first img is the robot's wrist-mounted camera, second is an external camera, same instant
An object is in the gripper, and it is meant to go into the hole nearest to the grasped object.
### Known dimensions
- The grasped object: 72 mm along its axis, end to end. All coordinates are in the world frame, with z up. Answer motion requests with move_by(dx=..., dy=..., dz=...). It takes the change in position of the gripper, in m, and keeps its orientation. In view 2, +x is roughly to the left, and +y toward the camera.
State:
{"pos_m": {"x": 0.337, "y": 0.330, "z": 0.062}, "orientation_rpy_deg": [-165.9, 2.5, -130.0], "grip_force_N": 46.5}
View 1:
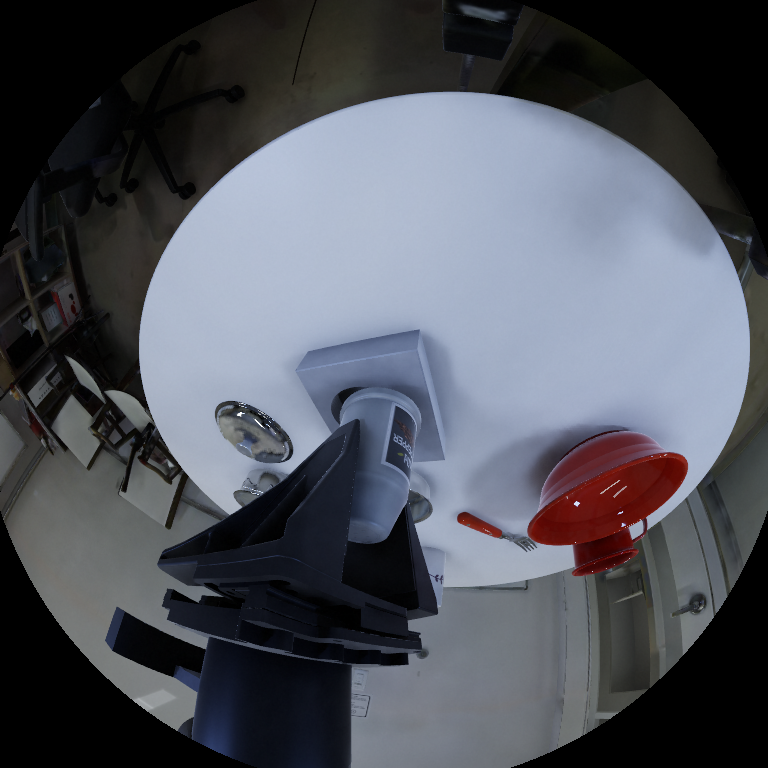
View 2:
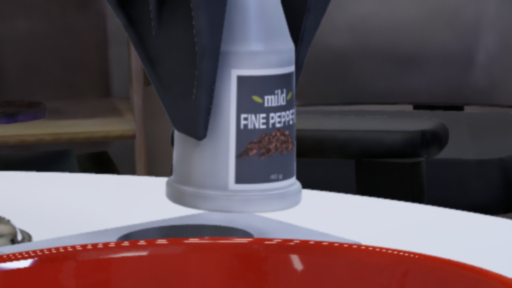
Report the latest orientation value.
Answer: [-165.9, 2.5, -130.0]
